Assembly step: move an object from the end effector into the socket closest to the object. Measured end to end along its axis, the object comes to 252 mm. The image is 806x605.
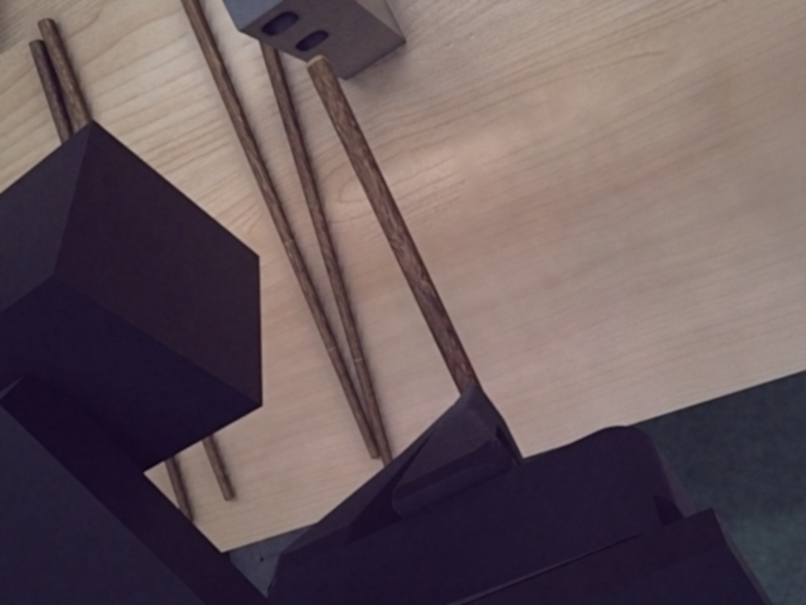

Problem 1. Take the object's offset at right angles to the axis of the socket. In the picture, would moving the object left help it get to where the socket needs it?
Yes
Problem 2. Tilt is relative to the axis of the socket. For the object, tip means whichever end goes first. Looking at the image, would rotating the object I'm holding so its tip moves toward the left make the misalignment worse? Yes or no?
No
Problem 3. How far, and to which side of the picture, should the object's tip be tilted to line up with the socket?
1.7° to the left
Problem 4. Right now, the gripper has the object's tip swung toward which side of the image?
Right
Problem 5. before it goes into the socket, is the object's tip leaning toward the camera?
no
